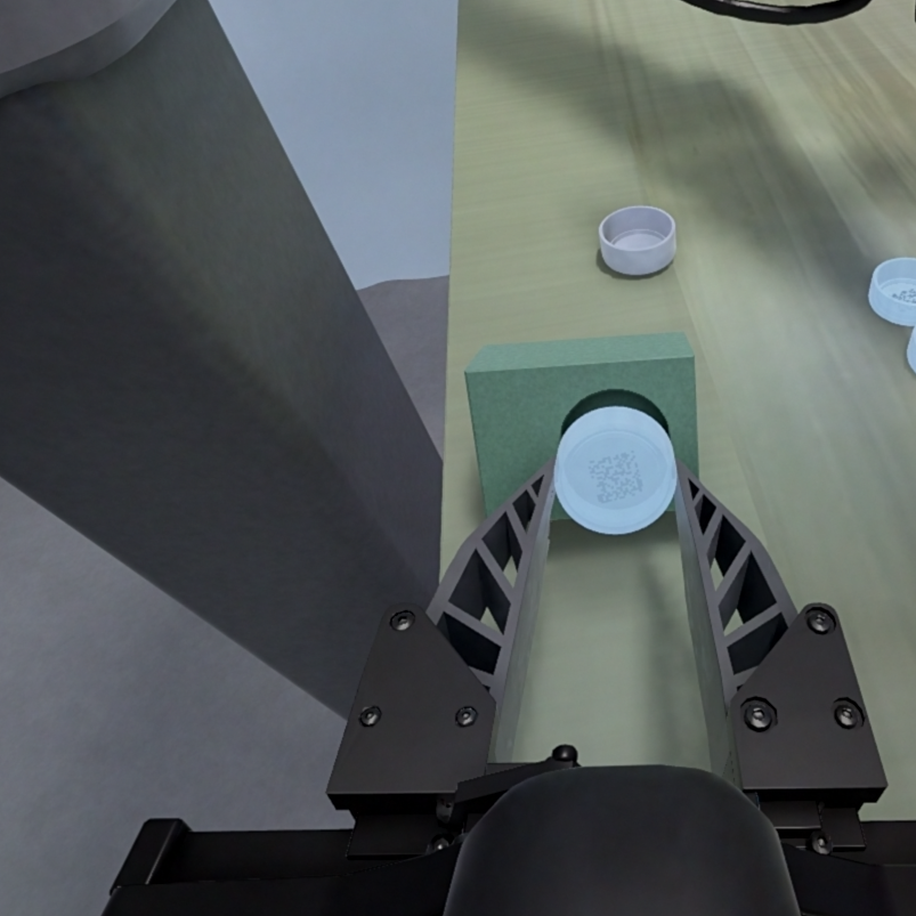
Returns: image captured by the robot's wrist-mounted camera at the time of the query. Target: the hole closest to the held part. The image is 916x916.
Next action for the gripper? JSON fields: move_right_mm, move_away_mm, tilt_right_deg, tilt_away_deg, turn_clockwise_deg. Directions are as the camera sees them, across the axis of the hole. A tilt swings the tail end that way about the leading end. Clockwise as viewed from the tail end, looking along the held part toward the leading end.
{"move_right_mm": -0.1, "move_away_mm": -0.1, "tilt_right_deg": 0, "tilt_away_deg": 1, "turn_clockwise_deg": 0}

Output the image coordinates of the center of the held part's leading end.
(615, 461)

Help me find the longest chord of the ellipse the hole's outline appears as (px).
111 px

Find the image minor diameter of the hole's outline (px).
103 px

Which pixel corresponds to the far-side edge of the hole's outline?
(615, 492)

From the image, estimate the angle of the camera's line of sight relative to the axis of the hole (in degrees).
22°

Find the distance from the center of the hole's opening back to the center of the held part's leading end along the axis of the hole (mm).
14.1 mm

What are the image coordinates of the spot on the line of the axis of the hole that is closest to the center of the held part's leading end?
(615, 461)

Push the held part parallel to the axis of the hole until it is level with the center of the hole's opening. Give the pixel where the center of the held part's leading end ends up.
(615, 442)

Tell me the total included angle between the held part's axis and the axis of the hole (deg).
1°
